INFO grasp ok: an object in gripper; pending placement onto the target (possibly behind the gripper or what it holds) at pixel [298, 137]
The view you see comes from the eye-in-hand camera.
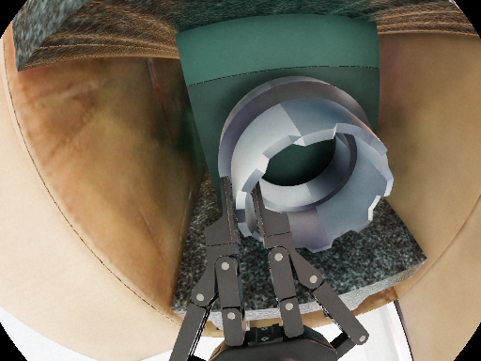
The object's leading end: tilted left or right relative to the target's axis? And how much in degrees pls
left, 1°

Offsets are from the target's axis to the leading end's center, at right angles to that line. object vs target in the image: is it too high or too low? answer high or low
low

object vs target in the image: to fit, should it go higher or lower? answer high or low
high

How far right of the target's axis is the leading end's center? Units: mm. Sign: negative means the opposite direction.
-7.4

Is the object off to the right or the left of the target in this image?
The left

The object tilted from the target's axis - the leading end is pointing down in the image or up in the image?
up
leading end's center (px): (294, 151)
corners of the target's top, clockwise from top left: (173, 31), (376, 20), (360, 210), (227, 232)
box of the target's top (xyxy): [173, 20, 376, 232]
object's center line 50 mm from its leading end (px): (315, 192)
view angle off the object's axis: 34°
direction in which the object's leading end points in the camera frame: [-0.03, -0.61, 0.79]
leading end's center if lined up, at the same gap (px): (304, 144)
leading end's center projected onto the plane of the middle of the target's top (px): (289, 143)
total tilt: 5°
